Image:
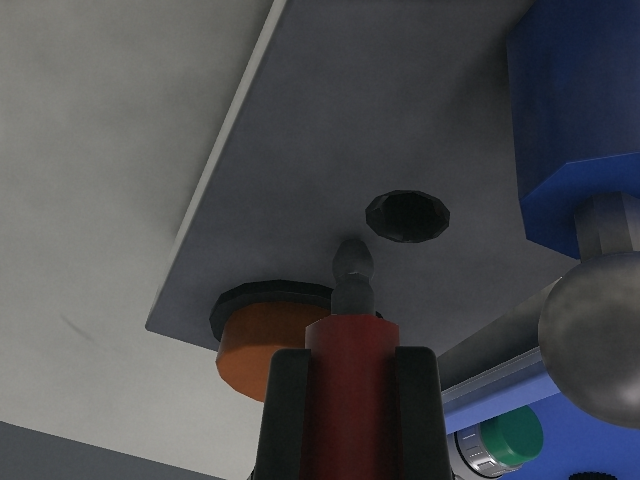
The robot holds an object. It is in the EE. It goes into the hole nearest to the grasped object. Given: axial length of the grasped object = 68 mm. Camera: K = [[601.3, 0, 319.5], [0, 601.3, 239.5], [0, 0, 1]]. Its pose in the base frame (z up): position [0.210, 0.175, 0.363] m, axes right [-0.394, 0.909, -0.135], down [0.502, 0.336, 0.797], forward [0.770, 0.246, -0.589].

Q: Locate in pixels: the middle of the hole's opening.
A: (407, 217)

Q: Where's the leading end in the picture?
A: (353, 244)

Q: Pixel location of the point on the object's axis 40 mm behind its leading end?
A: (353, 462)

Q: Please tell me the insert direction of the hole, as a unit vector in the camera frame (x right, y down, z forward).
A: [0.13, -0.80, 0.59]

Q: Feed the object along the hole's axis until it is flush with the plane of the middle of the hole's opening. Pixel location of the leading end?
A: (353, 240)

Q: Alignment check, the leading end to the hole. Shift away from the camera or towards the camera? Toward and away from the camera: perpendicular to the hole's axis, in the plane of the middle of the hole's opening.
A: towards

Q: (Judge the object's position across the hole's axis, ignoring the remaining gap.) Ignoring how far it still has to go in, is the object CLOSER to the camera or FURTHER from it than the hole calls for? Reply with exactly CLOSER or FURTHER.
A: FURTHER

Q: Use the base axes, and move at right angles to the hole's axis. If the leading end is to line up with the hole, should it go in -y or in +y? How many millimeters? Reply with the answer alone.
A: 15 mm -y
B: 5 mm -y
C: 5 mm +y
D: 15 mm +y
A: C

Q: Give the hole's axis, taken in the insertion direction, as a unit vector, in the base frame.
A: [0.00, 0.00, -1.00]

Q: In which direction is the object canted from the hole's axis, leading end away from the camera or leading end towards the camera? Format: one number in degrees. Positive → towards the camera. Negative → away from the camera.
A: 5.3

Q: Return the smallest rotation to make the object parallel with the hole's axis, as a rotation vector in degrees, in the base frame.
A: [8, -2, 0]

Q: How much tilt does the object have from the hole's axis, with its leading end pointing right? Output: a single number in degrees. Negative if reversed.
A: -6.1

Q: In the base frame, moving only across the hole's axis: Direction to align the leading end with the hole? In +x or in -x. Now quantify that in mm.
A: -x, 11 mm
